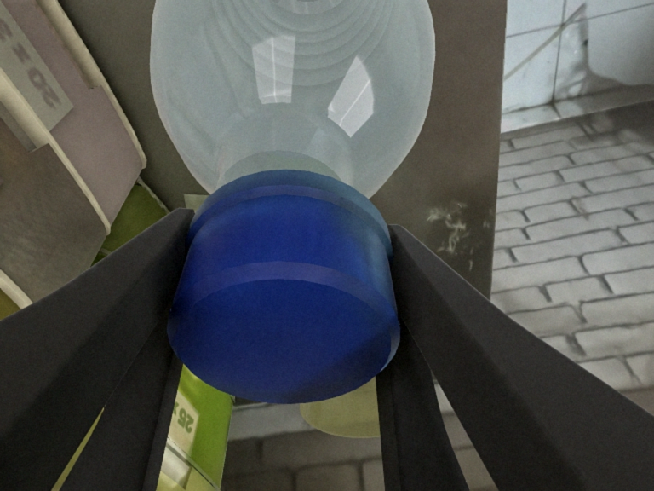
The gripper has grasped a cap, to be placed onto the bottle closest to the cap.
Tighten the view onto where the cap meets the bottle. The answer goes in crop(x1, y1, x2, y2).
crop(200, 110, 510, 420)
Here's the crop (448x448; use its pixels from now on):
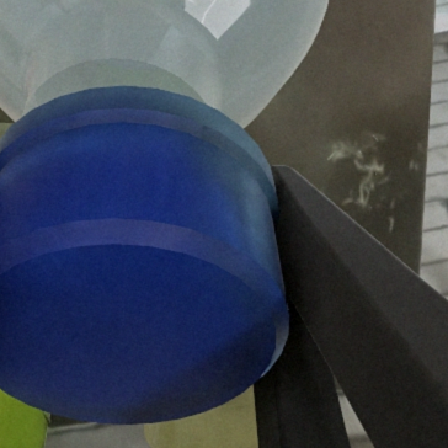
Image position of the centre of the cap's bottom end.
(130, 209)
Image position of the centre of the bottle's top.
(119, 145)
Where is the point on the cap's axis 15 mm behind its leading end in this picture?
(124, 308)
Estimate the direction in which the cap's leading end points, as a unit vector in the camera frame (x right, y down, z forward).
[-0.02, -0.68, 0.74]
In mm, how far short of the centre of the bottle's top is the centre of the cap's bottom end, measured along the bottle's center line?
10 mm
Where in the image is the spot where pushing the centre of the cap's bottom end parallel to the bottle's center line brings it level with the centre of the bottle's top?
(133, 157)
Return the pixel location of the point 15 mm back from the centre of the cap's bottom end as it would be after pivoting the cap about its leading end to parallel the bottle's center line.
(124, 307)
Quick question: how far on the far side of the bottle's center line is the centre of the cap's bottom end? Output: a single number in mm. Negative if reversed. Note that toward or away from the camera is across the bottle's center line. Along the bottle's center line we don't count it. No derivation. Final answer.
2
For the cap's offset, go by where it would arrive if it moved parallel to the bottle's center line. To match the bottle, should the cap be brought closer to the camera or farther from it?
Closer
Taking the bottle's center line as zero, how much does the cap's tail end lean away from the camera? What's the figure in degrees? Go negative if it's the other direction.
0.7
